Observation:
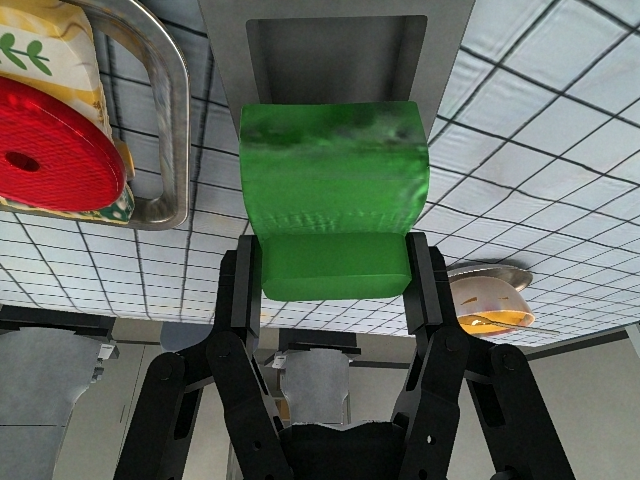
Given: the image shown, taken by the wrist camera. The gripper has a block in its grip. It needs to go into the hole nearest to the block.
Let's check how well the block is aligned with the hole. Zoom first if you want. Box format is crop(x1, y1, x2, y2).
crop(150, 0, 540, 390)
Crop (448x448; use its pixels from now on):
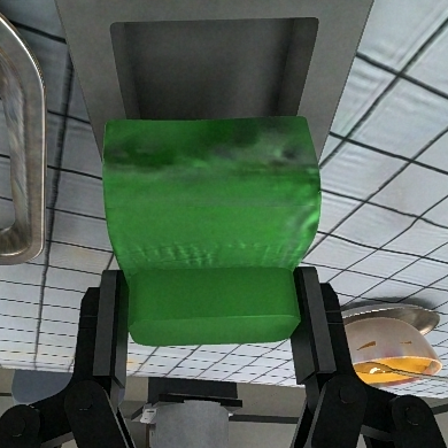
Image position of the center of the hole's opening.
[211, 111]
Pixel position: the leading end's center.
[203, 183]
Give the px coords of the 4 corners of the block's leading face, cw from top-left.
[103, 117], [307, 113], [271, 228], [131, 232]
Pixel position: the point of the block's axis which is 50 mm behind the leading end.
[210, 302]
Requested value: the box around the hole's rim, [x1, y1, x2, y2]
[106, 16, 321, 175]
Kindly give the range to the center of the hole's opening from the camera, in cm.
16.4 cm
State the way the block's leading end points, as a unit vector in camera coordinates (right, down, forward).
[-0.04, -0.88, 0.47]
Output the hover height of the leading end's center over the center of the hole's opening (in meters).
0.0248 m
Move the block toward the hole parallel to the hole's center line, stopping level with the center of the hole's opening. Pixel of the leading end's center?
[201, 139]
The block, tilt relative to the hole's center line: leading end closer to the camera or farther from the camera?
Closer
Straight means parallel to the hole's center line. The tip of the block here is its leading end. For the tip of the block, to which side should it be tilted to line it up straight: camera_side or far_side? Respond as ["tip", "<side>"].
["tip", "far_side"]
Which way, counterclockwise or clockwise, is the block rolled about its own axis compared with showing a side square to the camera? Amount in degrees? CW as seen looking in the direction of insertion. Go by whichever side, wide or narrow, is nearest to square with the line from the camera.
Clockwise, 3.7°
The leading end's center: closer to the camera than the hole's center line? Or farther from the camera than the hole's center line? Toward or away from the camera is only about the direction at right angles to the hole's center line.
Farther
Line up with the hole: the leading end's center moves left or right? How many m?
Right, 0.0047 m
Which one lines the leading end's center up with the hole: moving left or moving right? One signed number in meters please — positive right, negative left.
0.0047
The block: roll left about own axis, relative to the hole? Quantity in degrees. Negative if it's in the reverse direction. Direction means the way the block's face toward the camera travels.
-1.3
